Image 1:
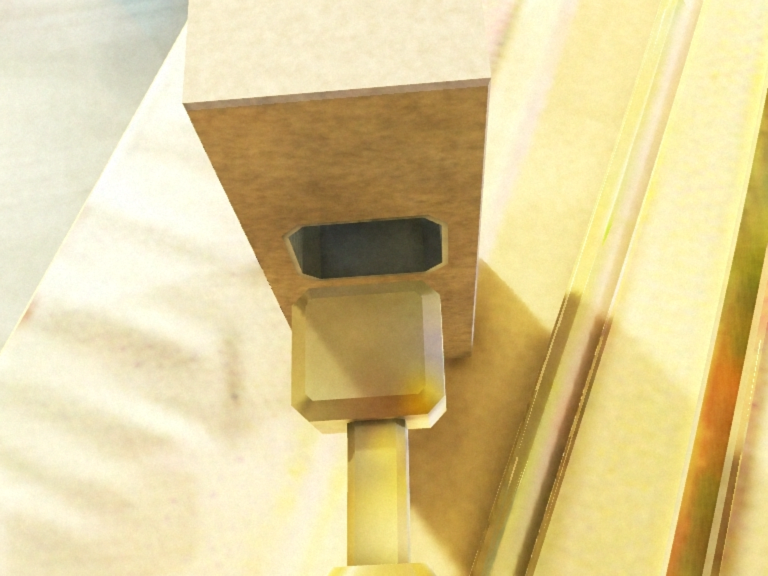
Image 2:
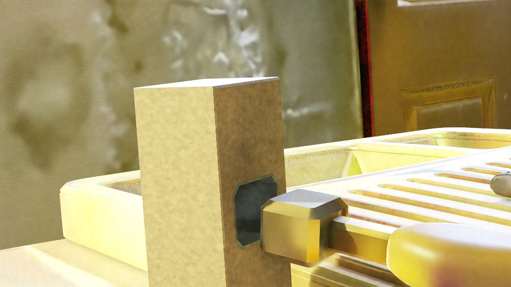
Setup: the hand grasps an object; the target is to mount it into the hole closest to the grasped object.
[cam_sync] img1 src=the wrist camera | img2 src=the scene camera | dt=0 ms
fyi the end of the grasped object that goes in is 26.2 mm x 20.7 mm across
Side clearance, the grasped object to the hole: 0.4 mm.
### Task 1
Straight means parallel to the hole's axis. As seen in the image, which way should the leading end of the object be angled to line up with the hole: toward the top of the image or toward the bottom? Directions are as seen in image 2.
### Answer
bottom
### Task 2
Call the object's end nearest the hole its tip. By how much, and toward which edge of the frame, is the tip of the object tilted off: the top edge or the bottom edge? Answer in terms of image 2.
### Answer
6° toward the top edge
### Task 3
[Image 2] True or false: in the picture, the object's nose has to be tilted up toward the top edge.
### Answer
False
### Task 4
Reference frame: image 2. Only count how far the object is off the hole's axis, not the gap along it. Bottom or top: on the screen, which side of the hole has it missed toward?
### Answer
bottom
